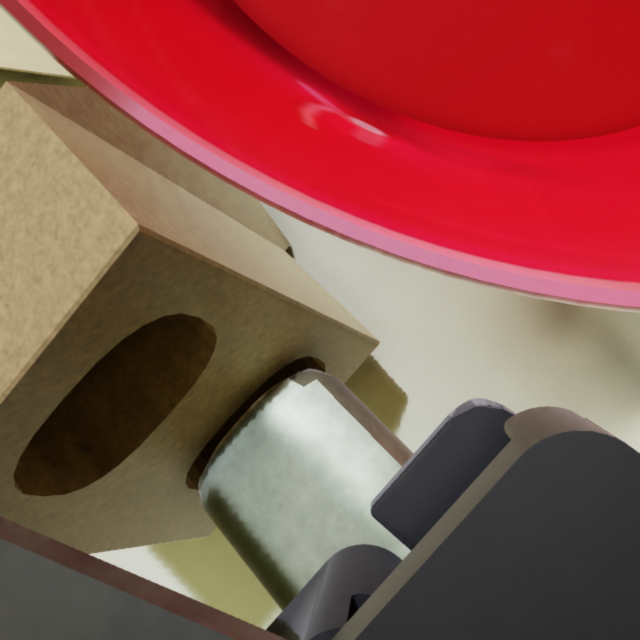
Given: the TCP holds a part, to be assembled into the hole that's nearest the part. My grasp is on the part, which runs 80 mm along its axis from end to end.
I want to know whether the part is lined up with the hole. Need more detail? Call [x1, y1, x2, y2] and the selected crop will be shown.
[80, 290, 380, 590]
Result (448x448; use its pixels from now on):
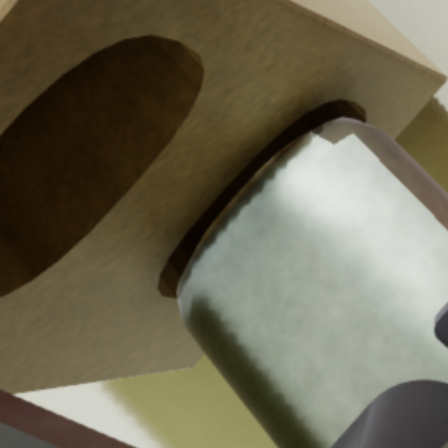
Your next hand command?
Shift the part 4 mm away from the camera. Then guide it straight in.
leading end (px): [262, 199]
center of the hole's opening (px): [265, 201]
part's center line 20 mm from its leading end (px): [338, 285]
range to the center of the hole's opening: 18.6 cm
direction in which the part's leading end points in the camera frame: [-0.65, -0.63, 0.43]
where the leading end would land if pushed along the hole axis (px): [258, 195]
